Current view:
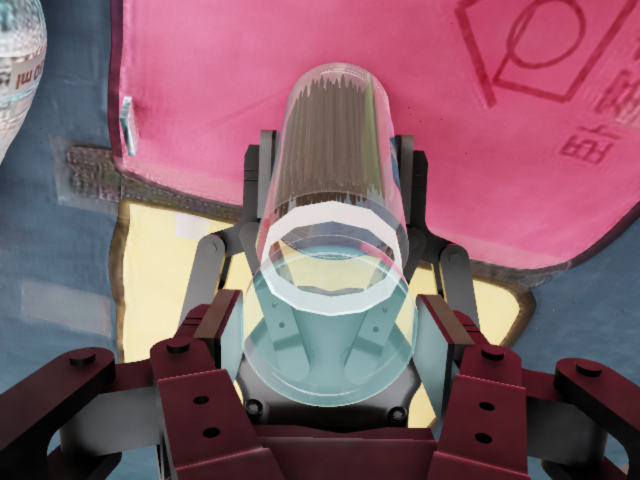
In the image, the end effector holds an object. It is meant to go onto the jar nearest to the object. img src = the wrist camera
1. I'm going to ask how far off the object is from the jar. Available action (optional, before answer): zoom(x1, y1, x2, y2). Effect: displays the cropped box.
zoom(200, 170, 510, 480)
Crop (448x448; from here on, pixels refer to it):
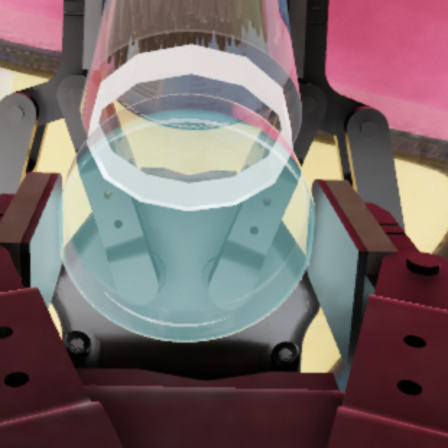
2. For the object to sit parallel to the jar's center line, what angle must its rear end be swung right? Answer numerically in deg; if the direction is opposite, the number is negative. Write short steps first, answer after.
Leading end at (185, 208)
10 mm back along its center line: (186, 230)
If it were straight, that would be at (183, 244)
The difference has a component of 1.9 px right
At about 4.7 px/mm, that's 1.9 / 4.7 = 0.4 mm
Its rear end leans asin(0.4 / 10) = 2° that way, so its leading end points left
Answer: -2
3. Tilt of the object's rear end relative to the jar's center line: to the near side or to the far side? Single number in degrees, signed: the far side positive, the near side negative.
-24
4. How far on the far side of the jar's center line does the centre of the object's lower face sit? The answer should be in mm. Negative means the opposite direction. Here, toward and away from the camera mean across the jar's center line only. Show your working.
Leading end at (185, 208), jar at (189, 147)
Gap along the axis ≈ 14.8 mm
Pushed straight on, it lands at (187, 159)
Its miss has a component of 12.1 px to the far side
Scale that way ≈ 2.88 px/mm
Offset = 12.1 / 2.88 = 4.2 mm
Answer: 4.2
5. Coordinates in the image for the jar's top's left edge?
(87, 142)
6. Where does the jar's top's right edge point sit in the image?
(291, 151)
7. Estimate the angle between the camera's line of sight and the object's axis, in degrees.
27
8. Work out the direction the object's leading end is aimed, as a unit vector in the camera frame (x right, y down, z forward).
[-0.01, -0.32, 0.95]
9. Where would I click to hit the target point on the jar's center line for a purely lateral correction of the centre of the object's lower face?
(187, 196)
